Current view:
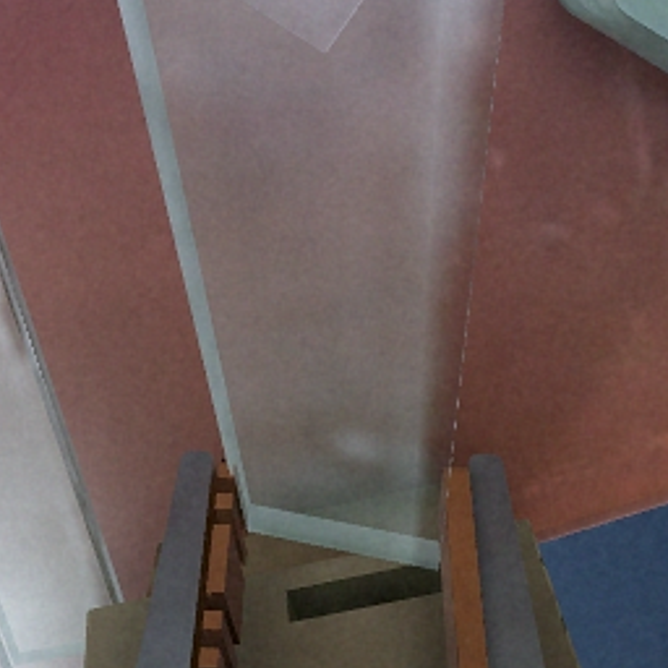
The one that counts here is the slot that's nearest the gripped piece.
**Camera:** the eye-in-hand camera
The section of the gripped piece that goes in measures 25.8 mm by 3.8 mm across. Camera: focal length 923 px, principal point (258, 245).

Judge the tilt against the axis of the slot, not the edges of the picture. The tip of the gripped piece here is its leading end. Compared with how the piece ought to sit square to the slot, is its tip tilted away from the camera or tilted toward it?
Away from the camera
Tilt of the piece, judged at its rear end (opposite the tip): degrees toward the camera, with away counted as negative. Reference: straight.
7°
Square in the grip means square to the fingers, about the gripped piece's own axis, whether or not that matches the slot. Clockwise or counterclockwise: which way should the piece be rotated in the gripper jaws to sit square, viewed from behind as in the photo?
Counterclockwise
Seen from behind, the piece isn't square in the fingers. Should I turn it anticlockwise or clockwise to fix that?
anticlockwise
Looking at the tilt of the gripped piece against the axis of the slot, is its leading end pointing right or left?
Left
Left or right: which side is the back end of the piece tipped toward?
Right
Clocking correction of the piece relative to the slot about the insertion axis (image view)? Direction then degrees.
CCW 21 deg
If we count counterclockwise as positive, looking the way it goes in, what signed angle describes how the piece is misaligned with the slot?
-21°
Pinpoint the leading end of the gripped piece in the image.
(341, 536)
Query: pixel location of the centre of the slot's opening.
(379, 587)
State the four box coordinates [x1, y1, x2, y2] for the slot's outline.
[285, 553, 478, 623]
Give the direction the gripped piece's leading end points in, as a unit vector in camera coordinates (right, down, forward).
[0.10, 0.68, 0.73]
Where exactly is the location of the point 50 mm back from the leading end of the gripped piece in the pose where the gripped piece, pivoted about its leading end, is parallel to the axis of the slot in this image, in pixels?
(246, 265)
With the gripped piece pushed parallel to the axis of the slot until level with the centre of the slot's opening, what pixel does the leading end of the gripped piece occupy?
(360, 591)
